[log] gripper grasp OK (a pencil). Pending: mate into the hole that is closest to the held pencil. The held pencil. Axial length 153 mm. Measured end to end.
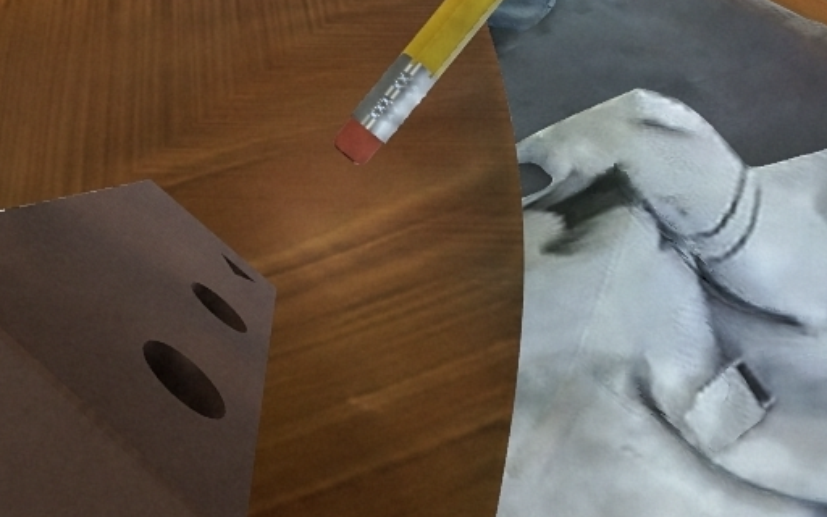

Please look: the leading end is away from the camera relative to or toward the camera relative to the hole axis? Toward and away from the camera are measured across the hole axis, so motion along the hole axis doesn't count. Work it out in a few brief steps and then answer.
Leading end at (345, 156), hole at (219, 306)
Gap along the axis ≈ 33.6 mm
Pushed straight in, it lands at (213, 313)
Its miss has a component of 8.7 px toward the camera
Scale that way ≈ 1.37 px/mm
Offset = 8.7 / 1.37 = 6.4 mm
So: Toward
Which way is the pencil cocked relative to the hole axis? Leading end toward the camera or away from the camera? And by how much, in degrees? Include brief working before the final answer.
Leading end at (345, 156)
30 mm back along its center line: (462, 14)
If it were straight, that would be at (463, 15)
The difference has a component of 0.4 px toward the camera
At about 1.73 px/mm, that's 0.4 / 1.73 = 0.2 mm
Its tail end leans asin(0.2 / 30) = 0° that way
So: 0 degrees
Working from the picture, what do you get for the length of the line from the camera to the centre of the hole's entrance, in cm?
13.3 cm
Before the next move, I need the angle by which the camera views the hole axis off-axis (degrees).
77 degrees
